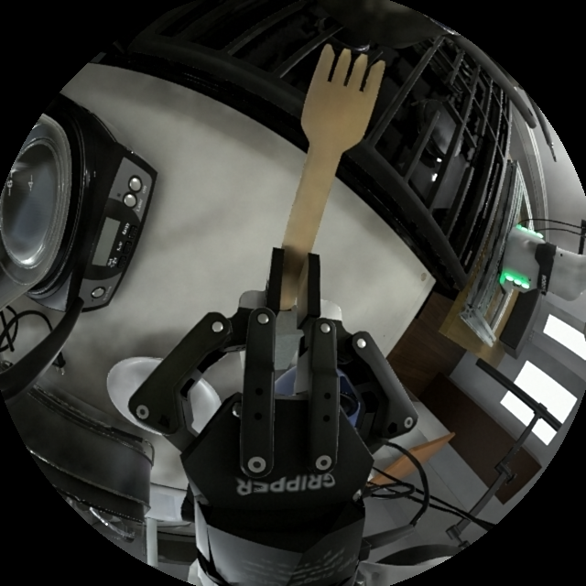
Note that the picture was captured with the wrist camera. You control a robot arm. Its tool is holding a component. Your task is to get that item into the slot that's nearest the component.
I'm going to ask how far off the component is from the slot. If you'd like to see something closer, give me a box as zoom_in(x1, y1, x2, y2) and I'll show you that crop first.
zoom_in(230, 240, 330, 340)
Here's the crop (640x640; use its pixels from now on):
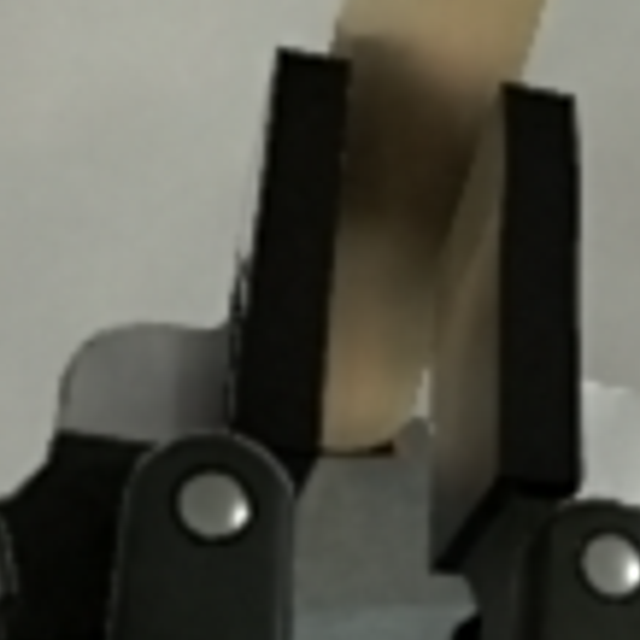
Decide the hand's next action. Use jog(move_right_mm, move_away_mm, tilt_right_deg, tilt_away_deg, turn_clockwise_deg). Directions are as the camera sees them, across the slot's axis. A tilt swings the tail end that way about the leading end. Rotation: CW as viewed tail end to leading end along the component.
jog(0.0, -0.2, 1, 1, -20)
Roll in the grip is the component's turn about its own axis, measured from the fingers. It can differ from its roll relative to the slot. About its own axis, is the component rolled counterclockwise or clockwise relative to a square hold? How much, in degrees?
clockwise, 9 degrees
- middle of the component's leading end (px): (318, 442)
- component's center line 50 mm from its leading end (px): (421, 79)
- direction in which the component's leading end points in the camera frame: [-0.23, 0.69, 0.68]
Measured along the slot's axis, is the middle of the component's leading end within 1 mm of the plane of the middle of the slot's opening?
yes
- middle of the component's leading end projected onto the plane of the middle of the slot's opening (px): (317, 446)
